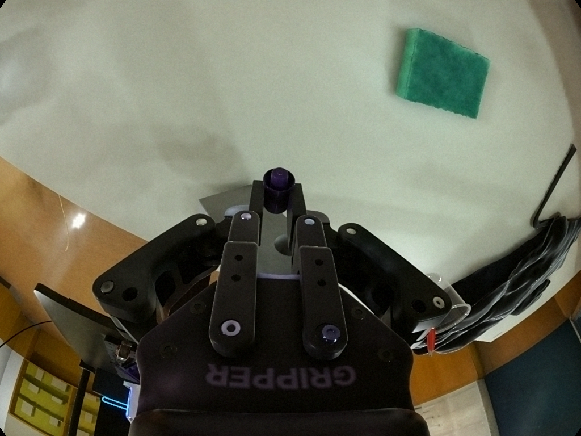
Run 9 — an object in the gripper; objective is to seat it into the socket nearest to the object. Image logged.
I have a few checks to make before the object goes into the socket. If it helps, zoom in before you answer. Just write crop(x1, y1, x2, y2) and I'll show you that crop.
crop(180, 110, 350, 280)
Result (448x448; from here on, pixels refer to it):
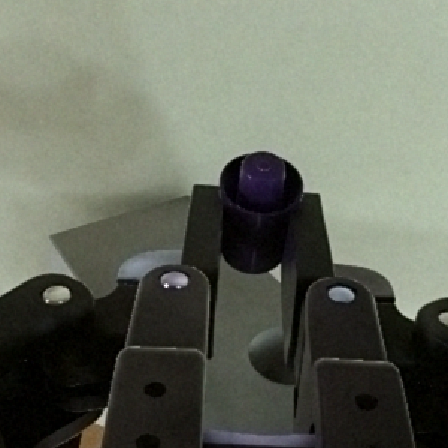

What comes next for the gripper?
Tilt the object's rear end 17° farther from the camera, pivoting on its leading end. Shift the object 13.1 mm right and 3.6 mm closer to the camera. Then guide it straight in.
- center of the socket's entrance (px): [288, 354]
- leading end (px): [252, 247]
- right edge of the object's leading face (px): [285, 253]
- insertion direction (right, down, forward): [-0.13, 0.77, 0.63]
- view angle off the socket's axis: 45°
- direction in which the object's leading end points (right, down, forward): [-0.13, 0.55, 0.83]
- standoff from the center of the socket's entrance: 31.1 mm
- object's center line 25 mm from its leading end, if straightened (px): [263, 157]
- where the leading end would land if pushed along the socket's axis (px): [242, 339]
